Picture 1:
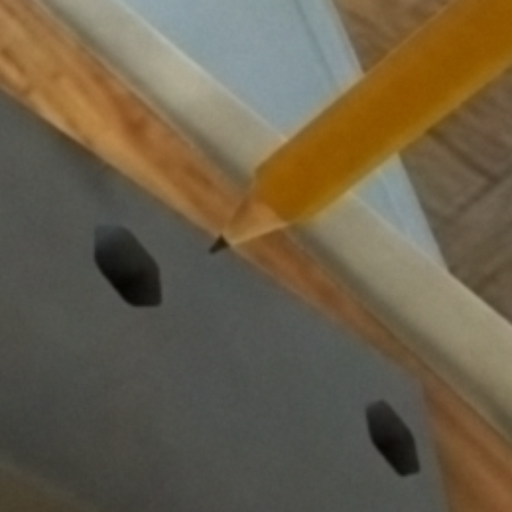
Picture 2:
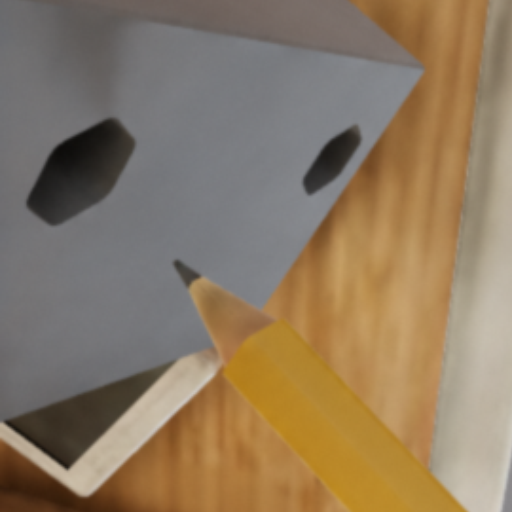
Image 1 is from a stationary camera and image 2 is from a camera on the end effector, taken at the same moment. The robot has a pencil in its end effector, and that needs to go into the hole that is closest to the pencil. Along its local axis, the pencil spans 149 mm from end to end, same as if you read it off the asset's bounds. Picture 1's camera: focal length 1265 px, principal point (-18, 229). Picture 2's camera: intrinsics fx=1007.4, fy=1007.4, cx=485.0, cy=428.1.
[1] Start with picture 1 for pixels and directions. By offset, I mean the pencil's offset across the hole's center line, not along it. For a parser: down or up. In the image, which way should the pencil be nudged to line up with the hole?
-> up
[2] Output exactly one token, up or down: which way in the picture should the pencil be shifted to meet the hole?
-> up
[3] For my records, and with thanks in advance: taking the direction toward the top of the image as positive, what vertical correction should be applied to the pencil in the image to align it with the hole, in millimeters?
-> +4 mm
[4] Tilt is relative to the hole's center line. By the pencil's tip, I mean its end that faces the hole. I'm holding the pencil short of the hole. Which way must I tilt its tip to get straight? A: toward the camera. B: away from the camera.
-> A
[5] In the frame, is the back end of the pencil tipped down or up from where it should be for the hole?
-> up
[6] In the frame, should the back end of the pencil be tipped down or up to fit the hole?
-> down
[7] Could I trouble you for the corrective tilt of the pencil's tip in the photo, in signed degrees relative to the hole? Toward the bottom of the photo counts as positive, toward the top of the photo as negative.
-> -6°
